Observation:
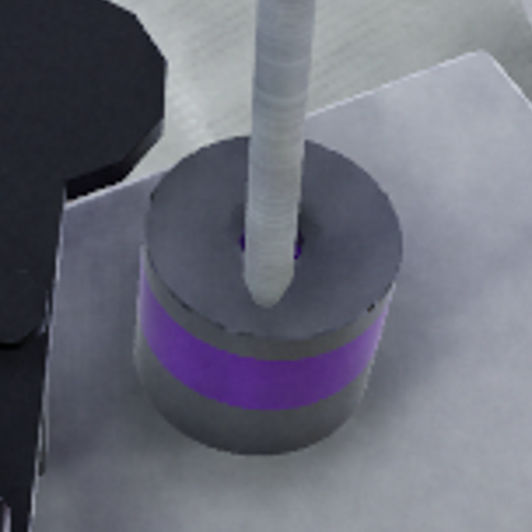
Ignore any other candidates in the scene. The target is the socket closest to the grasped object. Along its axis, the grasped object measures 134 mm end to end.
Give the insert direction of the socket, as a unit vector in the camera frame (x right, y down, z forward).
[-0.02, 0.55, 0.83]
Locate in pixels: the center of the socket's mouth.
[273, 231]
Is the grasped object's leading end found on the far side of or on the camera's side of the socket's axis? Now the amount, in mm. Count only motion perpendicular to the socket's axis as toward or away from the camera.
9 mm to the camera's side
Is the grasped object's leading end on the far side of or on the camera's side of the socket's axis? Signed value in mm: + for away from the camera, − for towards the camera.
-9
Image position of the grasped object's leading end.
[266, 298]
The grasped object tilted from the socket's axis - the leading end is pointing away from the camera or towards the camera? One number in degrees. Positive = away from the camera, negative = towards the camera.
-1
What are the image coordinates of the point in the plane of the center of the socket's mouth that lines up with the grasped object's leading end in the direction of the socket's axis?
[265, 302]
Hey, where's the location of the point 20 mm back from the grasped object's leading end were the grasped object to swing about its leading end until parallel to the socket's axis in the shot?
[288, 176]
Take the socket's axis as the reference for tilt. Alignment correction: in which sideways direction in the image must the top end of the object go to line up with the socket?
Right
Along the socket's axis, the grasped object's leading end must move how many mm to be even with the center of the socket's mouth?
1 mm
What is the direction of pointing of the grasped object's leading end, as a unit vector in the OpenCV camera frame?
[0.04, 0.58, 0.81]
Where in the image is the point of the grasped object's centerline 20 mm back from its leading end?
[275, 171]
